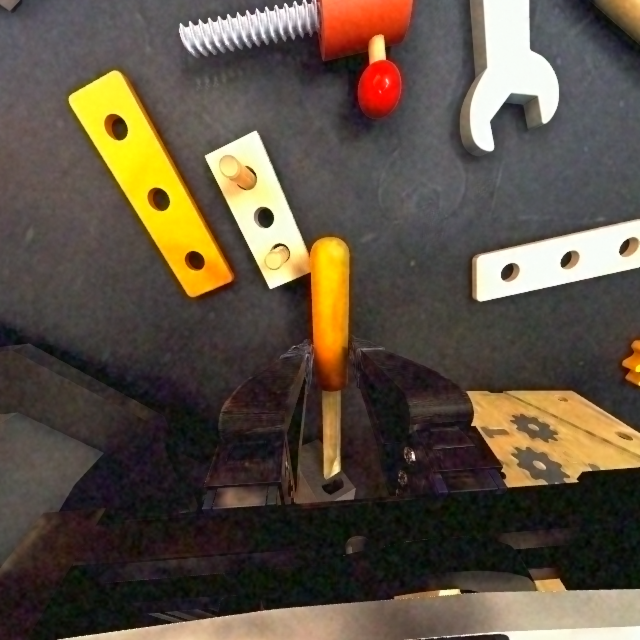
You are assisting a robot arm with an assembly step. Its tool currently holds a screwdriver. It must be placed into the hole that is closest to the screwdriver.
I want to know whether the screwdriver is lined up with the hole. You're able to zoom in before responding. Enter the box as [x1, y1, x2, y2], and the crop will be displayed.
[280, 410, 380, 510]
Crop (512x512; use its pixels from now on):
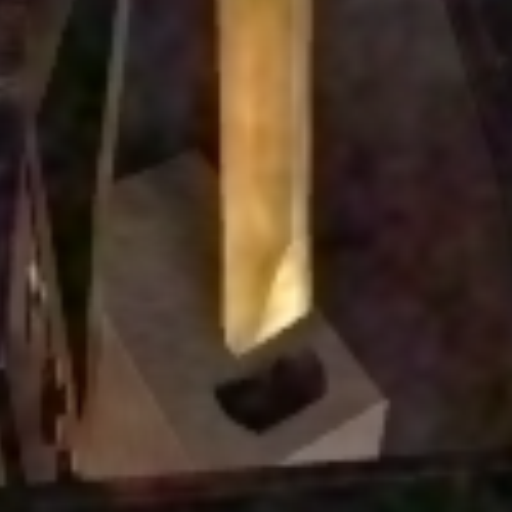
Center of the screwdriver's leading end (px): [267, 328]
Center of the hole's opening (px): [269, 379]
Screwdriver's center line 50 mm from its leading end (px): [264, 36]
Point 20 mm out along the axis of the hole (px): [284, 267]
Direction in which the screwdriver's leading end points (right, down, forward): [0.02, 0.94, 0.35]
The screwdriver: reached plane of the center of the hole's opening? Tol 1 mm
Yes
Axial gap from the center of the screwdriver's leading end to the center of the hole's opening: 0.8 mm
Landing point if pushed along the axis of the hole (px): [266, 332]
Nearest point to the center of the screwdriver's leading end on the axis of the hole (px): [270, 374]
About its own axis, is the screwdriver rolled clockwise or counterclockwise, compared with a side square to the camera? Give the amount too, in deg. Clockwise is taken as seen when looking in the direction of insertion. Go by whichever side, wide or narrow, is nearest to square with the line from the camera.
Counterclockwise, 35.4 degrees
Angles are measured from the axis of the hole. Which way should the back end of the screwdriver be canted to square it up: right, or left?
It should be canted right.
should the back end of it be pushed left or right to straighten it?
right
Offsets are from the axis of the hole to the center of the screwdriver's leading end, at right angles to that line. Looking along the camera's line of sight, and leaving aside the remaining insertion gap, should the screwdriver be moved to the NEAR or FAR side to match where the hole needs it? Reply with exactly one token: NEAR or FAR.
NEAR
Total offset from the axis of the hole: 6.8 mm
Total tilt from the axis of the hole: 5.8 degrees
